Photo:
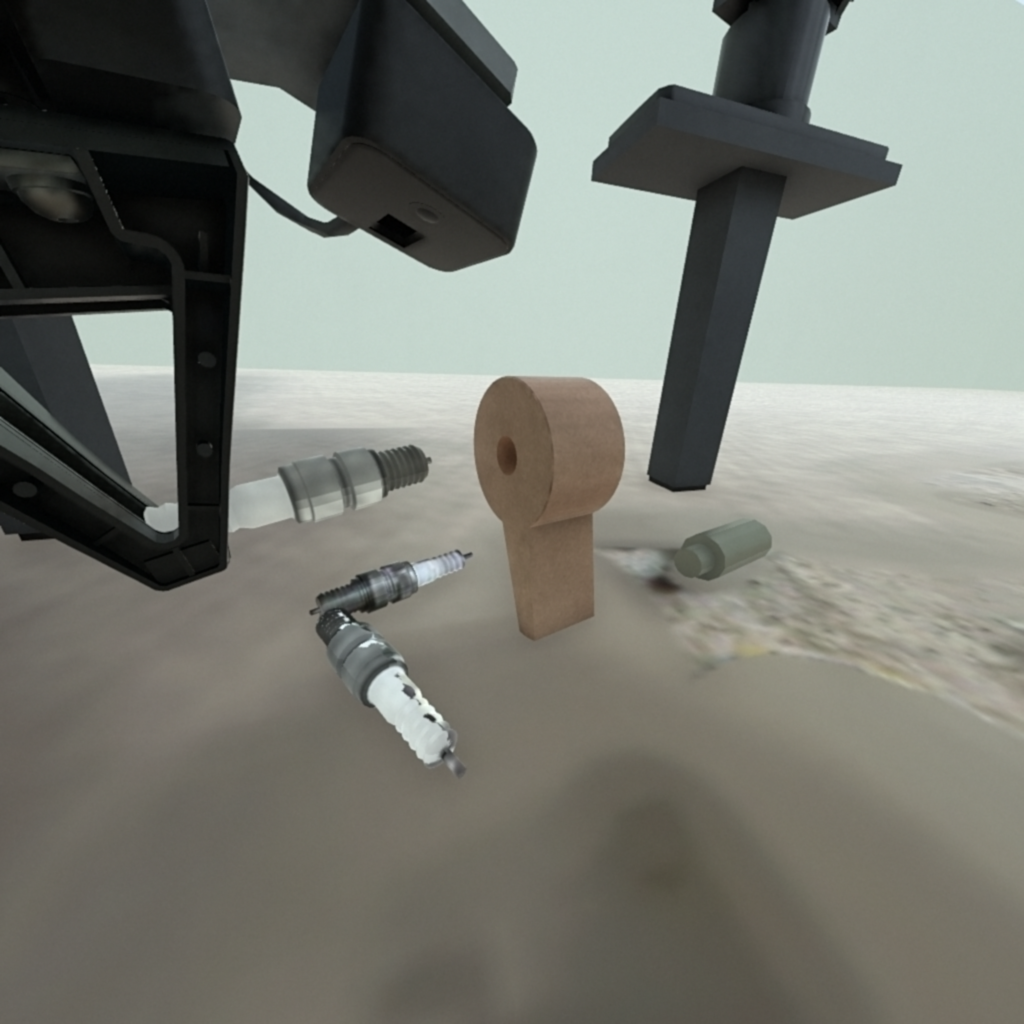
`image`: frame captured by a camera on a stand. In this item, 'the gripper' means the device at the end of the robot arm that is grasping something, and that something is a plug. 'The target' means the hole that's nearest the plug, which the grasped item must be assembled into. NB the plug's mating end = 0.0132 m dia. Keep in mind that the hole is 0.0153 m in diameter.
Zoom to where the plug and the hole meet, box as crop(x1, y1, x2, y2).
crop(240, 260, 550, 570)
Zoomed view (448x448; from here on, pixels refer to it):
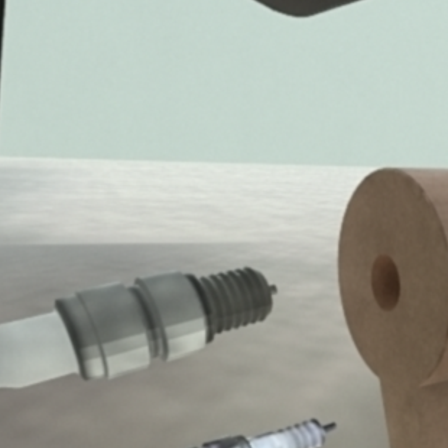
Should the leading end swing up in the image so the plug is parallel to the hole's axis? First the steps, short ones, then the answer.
Leading end at (276, 288)
50 mm back along its center line: (42, 348)
If it were straight, that would be at (31, 313)
The difference has a component of 35.2 px down in the image
At about 5.26 px/mm, that's 35.2 / 5.26 = 6.7 mm
Its rear end leans asin(6.7 / 50) = 8° that way, so its leading end points up in the image
Final answer: No
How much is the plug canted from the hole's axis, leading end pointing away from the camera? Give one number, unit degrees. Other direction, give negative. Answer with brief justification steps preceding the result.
If it were straight, the plug would be seen about 71° from end-on
It's seen about 65° from end-on
Its rear end leans 71 - 65 = 6° closer to the camera, so its leading end points farther from the camera
Final answer: 6
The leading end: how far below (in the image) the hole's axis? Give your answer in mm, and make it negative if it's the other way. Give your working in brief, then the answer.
Leading end at (276, 288), hole at (385, 283)
Gap along the axis ≈ 30.0 mm
Pushed straight in, it lands at (383, 277)
Its miss has a component of 5.6 px up in the image
Scale that way ≈ 3.75 px/mm
Offset = 5.6 / 3.75 = 1.5 mm
Final answer: -1.5
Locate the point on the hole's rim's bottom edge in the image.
(388, 311)
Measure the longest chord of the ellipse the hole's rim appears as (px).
58
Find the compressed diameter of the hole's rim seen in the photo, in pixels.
29
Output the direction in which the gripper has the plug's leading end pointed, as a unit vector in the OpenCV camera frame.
[0.77, -0.31, 0.57]
